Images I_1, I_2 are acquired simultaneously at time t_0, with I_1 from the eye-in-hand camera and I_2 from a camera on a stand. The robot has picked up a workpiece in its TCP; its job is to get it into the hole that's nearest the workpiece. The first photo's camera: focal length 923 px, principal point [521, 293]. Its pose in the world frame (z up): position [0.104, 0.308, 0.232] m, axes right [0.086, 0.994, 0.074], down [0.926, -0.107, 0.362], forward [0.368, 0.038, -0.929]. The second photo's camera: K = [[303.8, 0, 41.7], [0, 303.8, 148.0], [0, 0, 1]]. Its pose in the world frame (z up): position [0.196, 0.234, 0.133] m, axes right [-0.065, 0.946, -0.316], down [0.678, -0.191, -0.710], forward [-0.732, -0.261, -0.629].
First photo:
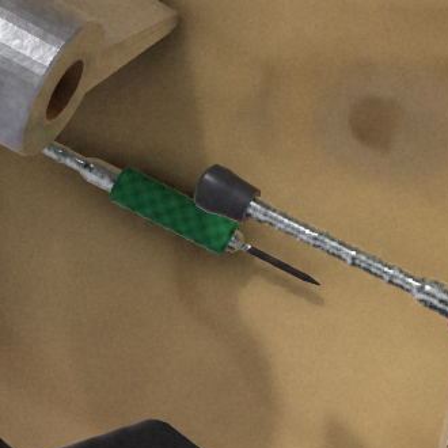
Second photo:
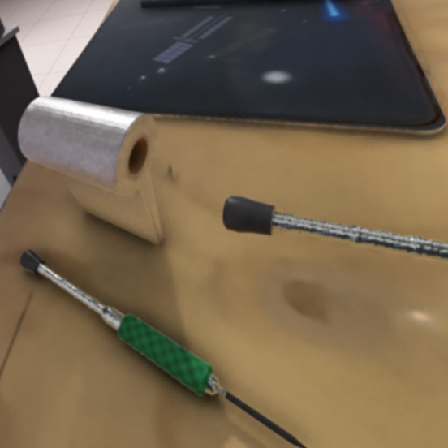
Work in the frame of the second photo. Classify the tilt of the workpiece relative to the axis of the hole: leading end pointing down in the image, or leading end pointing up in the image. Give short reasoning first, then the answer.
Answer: Leading end at [226, 212]
30 mm back along its center line: [399, 243]
If it were straight, that would be at [392, 268]
The difference has a component of 26.2 px up in the image
At about 5.01 px/mm, that's 26.2 / 5.01 = 5.2 mm
Its rear end leans asin(5.2 / 30) = 10° that way, so its leading end points down in the image
Answer: Down
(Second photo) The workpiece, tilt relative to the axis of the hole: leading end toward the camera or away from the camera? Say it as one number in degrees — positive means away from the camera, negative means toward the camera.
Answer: 4
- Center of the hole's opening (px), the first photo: [65, 90]
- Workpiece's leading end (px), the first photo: [203, 183]
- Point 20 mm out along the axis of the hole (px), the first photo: [171, 146]
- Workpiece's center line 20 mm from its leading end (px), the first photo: [298, 229]
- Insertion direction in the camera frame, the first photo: [-0.85, -0.46, -0.25]
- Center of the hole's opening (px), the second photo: [138, 156]
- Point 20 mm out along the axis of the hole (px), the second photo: [205, 175]
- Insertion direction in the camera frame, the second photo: [-0.72, -0.25, 0.64]
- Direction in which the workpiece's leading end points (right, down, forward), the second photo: [-0.72, -0.06, 0.69]
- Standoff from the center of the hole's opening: 27.3 mm
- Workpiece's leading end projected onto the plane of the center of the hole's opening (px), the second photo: [132, 179]
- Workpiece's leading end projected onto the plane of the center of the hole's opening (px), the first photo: [65, 110]
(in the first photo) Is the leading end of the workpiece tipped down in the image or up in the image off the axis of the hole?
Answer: Down
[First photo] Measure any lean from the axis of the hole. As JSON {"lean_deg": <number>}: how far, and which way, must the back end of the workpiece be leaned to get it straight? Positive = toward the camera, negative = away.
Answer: {"lean_deg": -11}
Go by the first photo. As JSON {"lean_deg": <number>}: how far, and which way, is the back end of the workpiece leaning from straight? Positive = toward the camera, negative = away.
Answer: {"lean_deg": 11}
